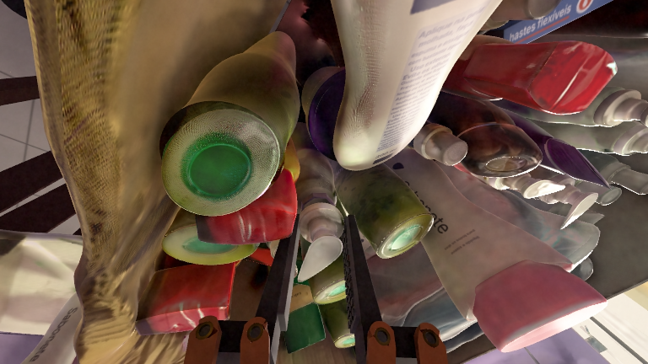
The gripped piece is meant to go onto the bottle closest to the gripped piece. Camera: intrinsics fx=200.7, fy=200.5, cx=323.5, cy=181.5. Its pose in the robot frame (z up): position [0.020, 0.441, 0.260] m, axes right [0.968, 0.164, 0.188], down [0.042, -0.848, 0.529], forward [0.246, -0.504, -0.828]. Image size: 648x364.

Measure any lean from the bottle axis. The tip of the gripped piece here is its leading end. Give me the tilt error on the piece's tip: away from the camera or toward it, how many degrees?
Away from the camera, 7°
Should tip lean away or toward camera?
toward
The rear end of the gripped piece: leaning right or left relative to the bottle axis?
Left
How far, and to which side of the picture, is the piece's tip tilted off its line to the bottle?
5° to the right
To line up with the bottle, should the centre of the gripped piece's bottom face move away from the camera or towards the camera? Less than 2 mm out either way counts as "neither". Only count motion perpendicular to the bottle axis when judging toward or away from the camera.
neither
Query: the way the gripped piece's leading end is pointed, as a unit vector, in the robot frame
[0.13, -0.08, -0.99]
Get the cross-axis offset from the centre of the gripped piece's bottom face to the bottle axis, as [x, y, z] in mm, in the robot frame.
[0.3, -0.6, 0.0]
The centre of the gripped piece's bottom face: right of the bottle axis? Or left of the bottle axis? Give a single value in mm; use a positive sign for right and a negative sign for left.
0
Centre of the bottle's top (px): (317, 210)
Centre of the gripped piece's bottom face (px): (320, 220)
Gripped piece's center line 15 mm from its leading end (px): (321, 235)
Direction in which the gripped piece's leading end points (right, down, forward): [-0.07, -0.45, 0.89]
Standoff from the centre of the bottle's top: 12 mm
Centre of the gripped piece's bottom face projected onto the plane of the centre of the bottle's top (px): (317, 209)
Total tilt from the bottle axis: 9°
